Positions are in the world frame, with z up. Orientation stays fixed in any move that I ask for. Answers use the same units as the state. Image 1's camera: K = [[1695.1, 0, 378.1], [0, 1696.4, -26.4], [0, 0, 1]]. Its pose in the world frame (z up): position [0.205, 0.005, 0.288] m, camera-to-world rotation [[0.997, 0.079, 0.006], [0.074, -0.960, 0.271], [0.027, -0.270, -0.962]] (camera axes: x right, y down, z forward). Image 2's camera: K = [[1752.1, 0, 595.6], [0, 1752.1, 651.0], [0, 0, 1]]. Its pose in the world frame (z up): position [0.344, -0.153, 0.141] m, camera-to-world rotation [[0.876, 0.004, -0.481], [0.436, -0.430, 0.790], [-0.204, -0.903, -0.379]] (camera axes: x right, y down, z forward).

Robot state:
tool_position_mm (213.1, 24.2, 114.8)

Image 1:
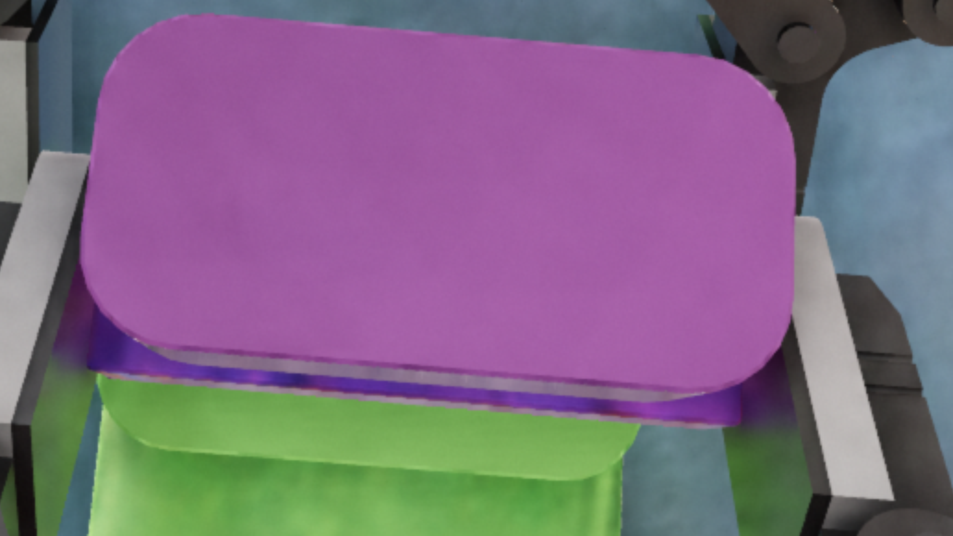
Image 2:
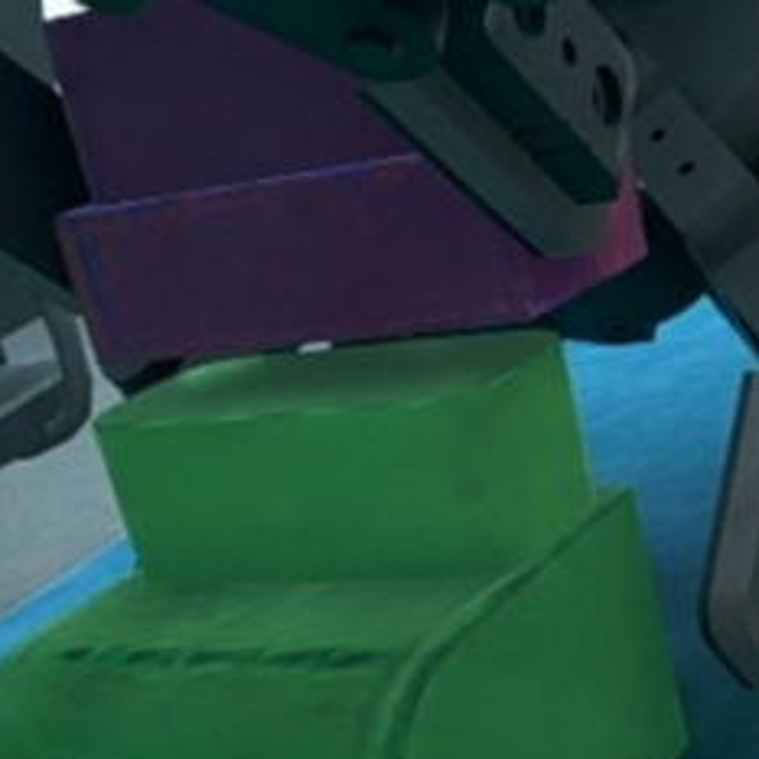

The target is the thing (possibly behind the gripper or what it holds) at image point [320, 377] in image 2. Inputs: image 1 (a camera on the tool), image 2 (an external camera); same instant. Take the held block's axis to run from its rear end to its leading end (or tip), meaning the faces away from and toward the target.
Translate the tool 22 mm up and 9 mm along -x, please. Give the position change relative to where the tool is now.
(-9.0, 0.0, 22.0)
